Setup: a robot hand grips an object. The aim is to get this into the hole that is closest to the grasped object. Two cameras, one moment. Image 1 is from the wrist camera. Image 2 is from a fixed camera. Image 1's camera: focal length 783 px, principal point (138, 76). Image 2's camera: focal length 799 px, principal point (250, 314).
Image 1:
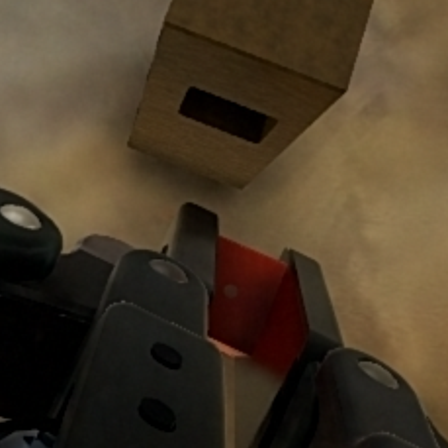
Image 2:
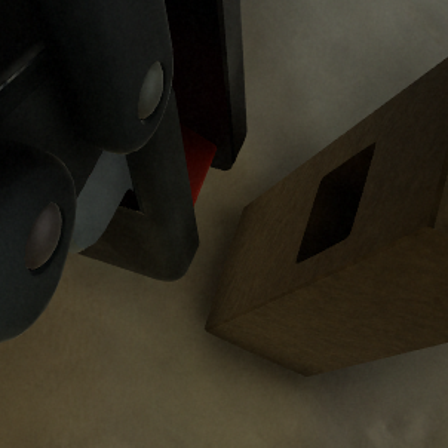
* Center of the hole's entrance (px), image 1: (225, 116)
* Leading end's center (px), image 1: (247, 255)
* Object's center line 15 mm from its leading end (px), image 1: (214, 336)
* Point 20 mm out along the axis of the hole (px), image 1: (190, 216)
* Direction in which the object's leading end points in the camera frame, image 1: [0.42, -0.85, 0.34]
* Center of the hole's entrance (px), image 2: (334, 205)
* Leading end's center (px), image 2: (183, 206)
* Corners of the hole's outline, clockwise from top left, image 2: (321, 177), (377, 139), (349, 237), (294, 265)
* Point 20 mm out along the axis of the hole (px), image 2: (224, 146)
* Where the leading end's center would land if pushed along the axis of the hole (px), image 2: (313, 271)
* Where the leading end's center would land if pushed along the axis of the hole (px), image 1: (283, 140)
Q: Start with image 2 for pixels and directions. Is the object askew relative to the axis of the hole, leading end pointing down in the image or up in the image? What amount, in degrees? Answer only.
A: Down, 3°
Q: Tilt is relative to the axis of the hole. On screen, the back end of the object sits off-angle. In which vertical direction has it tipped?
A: Up
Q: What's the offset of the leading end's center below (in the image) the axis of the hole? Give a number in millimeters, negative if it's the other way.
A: +10.6
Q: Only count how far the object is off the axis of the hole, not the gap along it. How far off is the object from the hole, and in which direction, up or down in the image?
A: 10.6 mm down
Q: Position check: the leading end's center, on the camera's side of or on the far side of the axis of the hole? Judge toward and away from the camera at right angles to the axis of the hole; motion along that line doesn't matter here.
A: Camera's side
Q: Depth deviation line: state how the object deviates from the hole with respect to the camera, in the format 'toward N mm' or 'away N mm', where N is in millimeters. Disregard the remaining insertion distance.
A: toward 5.0 mm
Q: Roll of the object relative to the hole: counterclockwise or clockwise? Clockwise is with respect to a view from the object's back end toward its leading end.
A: Counterclockwise
